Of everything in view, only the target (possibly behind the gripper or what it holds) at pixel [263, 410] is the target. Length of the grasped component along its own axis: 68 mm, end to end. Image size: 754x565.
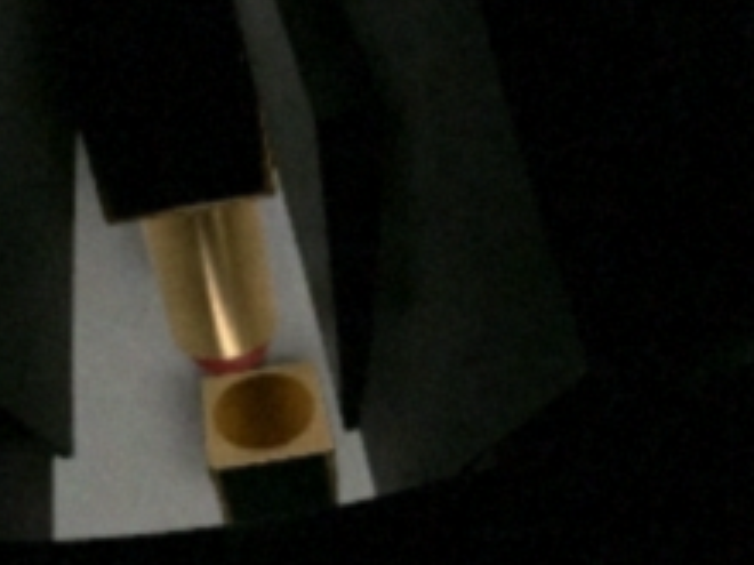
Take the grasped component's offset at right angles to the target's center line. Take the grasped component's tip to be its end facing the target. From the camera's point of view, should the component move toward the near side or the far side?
Toward the far side.
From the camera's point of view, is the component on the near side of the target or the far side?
The near side.
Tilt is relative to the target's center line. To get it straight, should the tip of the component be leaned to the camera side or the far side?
Lean it 6° to the far side.
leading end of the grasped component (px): (231, 351)
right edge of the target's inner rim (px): (313, 399)
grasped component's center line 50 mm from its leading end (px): (165, 51)
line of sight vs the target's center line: 42 deg
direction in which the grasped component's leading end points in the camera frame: [0.18, 0.89, 0.43]
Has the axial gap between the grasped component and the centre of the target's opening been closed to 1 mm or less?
no
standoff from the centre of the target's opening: 22.8 mm
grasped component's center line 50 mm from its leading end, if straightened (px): (169, 63)
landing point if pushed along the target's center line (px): (250, 439)
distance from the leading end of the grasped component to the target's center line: 7.2 mm
